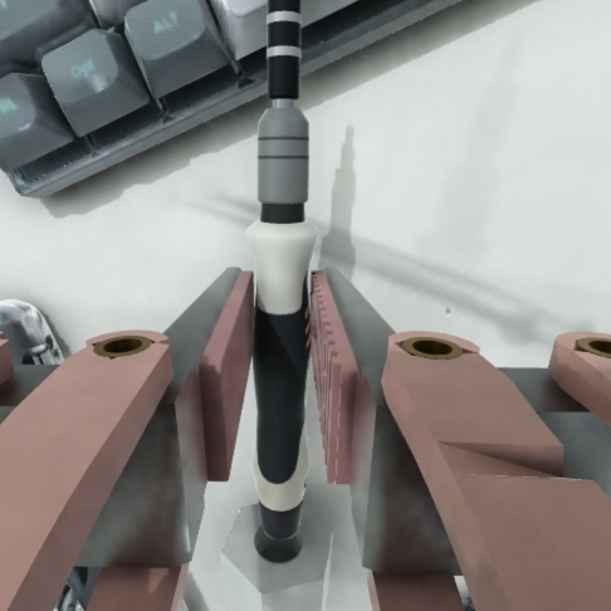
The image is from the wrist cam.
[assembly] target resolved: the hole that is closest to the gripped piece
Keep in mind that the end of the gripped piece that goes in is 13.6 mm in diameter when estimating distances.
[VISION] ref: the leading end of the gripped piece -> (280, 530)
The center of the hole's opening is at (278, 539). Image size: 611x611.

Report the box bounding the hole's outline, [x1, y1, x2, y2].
[254, 518, 303, 562]

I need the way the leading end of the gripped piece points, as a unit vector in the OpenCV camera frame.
[0.00, 0.92, 0.38]

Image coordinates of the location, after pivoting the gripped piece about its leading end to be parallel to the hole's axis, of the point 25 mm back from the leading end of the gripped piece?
(280, 470)

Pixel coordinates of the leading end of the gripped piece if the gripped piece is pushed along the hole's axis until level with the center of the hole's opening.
(280, 541)

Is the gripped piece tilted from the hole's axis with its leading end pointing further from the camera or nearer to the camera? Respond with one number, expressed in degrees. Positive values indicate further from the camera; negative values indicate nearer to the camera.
-4

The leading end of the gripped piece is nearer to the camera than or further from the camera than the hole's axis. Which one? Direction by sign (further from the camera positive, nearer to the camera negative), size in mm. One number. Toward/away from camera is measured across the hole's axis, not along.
-0.5

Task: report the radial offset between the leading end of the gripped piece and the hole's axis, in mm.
0.7
